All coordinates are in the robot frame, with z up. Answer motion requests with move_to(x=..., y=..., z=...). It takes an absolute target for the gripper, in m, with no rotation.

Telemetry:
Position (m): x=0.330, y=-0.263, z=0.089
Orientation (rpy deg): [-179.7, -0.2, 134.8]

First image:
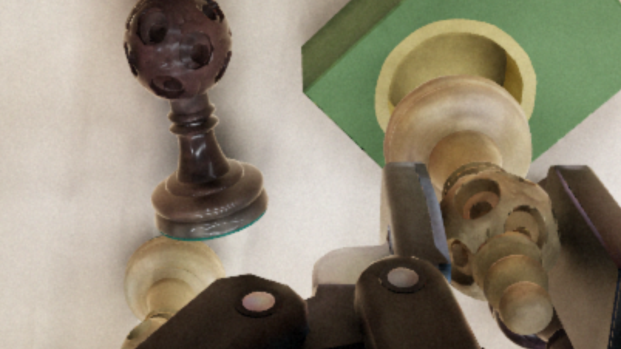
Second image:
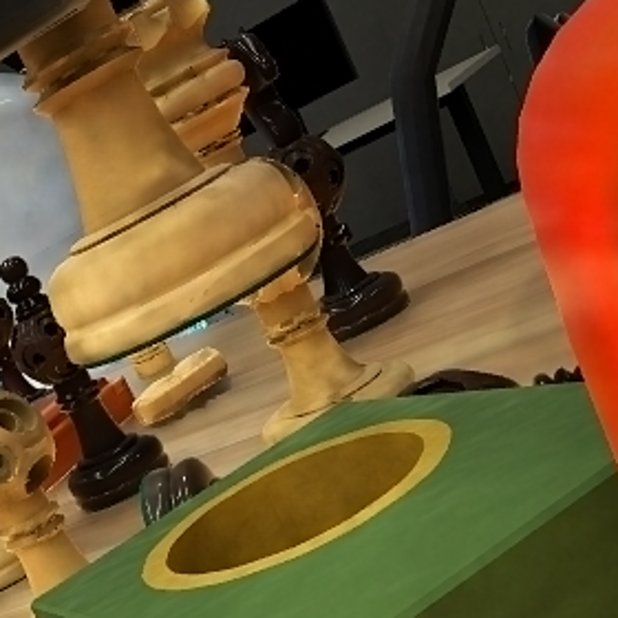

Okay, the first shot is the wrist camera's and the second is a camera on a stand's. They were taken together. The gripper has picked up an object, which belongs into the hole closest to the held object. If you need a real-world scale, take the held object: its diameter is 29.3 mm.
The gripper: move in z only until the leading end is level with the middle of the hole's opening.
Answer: move_to(x=0.330, y=-0.263, z=0.066)

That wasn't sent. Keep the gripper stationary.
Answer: move_to(x=0.330, y=-0.263, z=0.089)
